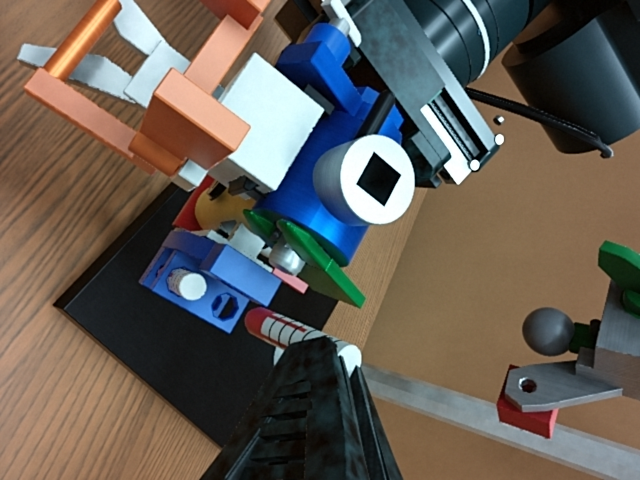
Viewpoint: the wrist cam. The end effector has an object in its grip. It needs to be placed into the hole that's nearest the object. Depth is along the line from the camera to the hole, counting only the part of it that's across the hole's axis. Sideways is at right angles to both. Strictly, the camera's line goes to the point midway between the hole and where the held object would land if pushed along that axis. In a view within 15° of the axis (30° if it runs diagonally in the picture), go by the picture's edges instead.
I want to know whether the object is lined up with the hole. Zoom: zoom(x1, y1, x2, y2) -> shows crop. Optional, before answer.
zoom(200, 240, 330, 370)
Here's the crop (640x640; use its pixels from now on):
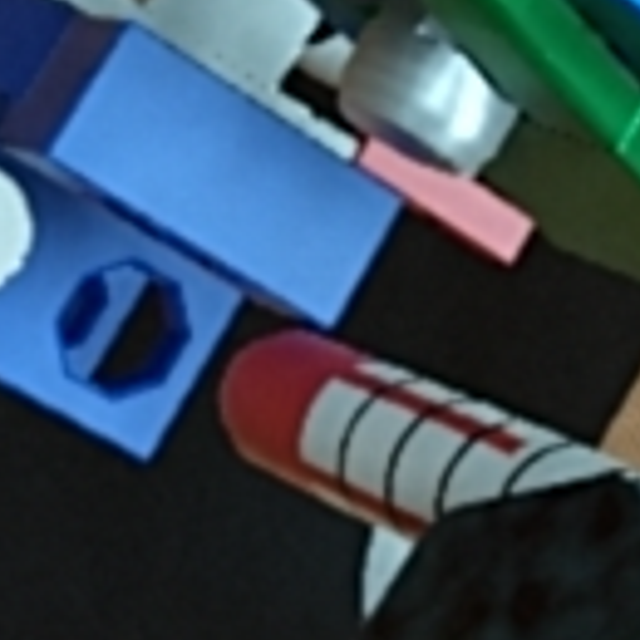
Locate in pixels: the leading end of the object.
(263, 388)
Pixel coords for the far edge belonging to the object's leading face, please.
(307, 407)
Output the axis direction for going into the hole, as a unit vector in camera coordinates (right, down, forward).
[-0.48, -0.01, 0.87]
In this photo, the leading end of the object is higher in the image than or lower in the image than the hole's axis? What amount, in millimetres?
Higher, 0.2 mm
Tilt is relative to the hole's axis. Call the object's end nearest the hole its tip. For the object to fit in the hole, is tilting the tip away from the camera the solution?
Yes
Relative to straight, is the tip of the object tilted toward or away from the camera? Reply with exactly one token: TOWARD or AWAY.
TOWARD
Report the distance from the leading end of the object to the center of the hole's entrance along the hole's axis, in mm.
34.7 mm
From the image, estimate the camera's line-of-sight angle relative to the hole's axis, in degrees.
20°
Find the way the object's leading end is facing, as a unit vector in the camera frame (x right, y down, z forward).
[-0.63, -0.11, 0.77]
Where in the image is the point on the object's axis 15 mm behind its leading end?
(390, 447)
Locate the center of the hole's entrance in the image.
(122, 329)
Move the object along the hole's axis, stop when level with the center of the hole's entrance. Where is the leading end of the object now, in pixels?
(104, 318)
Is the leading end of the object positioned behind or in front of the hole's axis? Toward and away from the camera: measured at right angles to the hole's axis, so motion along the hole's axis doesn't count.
In front
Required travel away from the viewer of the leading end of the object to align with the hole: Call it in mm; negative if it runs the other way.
1.8
